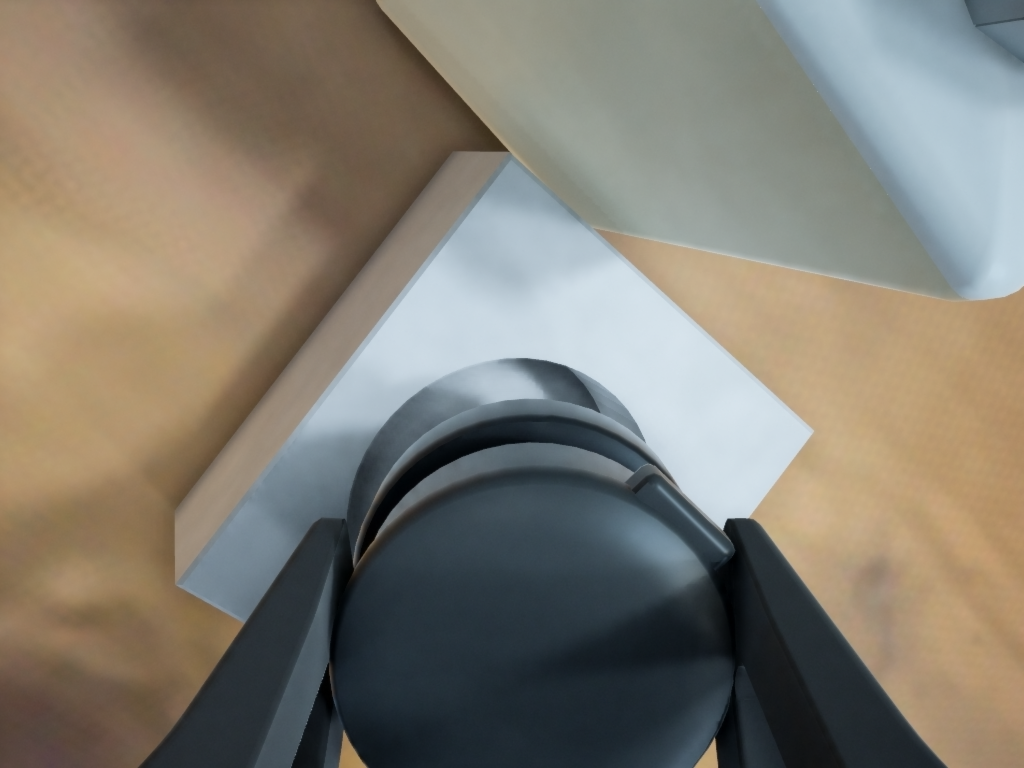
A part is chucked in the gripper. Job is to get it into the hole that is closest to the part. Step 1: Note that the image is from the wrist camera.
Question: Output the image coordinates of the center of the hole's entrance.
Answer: (508, 512)
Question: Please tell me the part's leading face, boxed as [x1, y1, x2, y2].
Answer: [364, 396, 689, 698]
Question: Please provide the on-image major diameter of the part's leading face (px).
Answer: 325 px
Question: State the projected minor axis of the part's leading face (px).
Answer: 299 px
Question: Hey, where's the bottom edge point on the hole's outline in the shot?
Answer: (508, 658)
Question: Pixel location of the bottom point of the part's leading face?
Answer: (527, 701)
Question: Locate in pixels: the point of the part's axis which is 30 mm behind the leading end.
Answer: (545, 655)
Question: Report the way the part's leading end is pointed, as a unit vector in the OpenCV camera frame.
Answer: [-0.05, -0.19, 0.98]
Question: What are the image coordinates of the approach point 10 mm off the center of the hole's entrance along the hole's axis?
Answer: (533, 539)
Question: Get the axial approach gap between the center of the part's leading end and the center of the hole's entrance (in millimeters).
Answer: 6.4 mm
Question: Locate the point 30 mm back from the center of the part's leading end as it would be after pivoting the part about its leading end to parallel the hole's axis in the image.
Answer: (623, 660)
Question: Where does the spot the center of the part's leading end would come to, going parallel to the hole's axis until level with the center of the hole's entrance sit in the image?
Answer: (512, 534)
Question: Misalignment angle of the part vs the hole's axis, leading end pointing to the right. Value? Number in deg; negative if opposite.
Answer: 16.5
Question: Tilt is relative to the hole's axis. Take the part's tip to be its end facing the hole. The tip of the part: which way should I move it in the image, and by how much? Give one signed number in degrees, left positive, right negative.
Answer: 16.5°
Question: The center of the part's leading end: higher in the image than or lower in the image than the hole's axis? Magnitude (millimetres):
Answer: Lower, 3.5 mm
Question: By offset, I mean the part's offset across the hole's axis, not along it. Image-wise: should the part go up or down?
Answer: Up
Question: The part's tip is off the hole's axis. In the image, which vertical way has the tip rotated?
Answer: Down
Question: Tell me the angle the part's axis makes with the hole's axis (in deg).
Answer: 16.7 degrees
